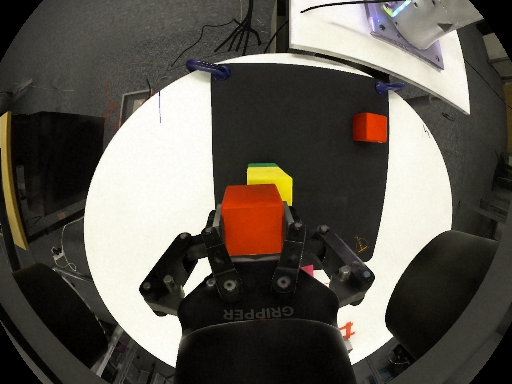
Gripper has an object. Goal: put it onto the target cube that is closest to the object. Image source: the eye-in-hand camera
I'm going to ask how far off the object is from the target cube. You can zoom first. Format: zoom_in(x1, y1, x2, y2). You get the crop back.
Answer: zoom_in(160, 150, 310, 300)
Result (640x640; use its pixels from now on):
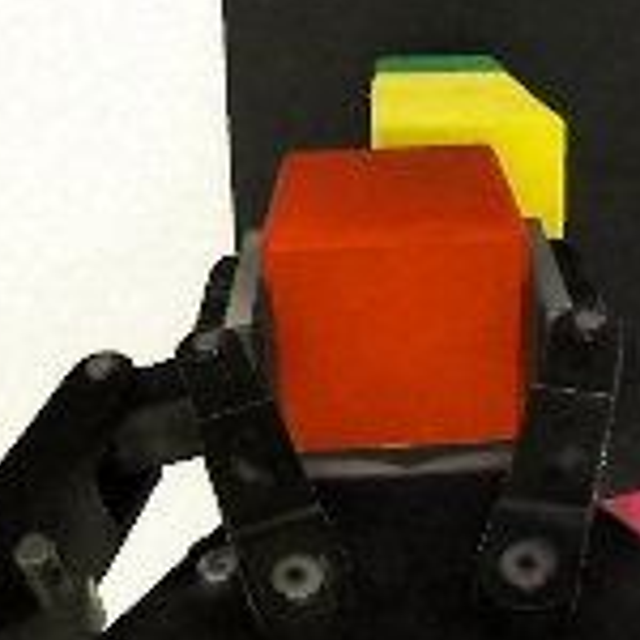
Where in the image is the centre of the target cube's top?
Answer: (471, 214)
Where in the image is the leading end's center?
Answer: (393, 240)
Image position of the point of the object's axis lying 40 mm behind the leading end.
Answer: (397, 325)
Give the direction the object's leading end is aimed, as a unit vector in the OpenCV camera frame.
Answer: [-0.04, -0.36, 0.93]
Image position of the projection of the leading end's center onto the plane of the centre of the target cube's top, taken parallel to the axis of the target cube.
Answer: (392, 227)
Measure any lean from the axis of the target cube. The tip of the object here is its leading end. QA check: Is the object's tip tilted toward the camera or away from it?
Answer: The tip is tilted 8° toward the camera.
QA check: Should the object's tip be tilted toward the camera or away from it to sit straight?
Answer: The tip should be tilted 8° away from the camera.
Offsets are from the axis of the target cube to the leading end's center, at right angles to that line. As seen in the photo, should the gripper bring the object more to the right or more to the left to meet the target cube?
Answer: It should bring it more to the right.
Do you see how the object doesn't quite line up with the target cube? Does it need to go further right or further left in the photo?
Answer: It needs to go further right.
